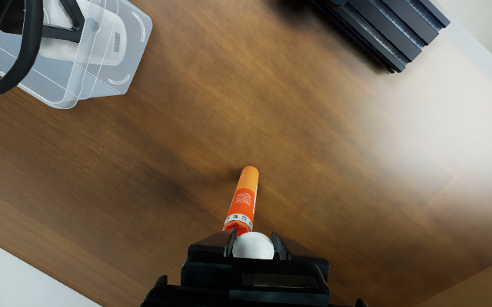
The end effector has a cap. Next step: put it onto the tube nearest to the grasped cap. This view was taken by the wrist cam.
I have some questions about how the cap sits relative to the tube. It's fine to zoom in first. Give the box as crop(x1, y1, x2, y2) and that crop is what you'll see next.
crop(190, 170, 300, 280)
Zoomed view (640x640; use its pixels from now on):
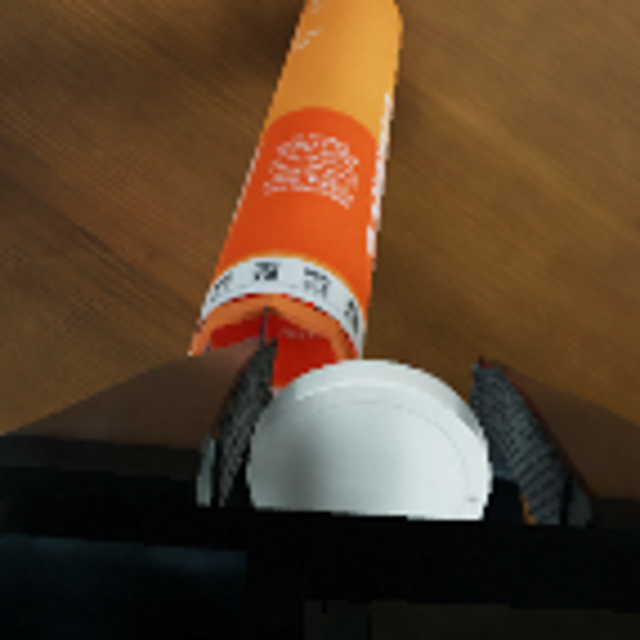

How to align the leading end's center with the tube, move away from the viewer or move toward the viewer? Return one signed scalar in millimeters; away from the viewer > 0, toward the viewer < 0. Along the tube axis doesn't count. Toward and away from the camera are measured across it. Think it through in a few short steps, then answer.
Leading end at (368, 456), tube at (270, 379)
Gap along the axis ≈ 15.1 mm
Pushed straight on, it lands at (376, 380)
Its miss has a component of 18.6 px toward the viewer
Scale that way ≈ 4.99 px/mm
Offset = 18.6 / 4.99 = 3.7 mm
=> 3.7

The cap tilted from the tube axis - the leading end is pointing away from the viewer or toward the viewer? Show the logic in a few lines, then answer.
If it were straight, the cap would be seen about 46° from end-on
It's seen about 43° from end-on
Its tail end leans 46 - 43 = 3° toward the viewer, so its leading end points away from the viewer
=> away

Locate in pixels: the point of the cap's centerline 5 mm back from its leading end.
(368, 483)

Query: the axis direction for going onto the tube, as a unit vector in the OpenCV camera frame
[0.12, -0.33, 0.94]

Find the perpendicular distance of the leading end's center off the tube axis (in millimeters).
16.9 mm

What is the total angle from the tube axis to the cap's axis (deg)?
5°
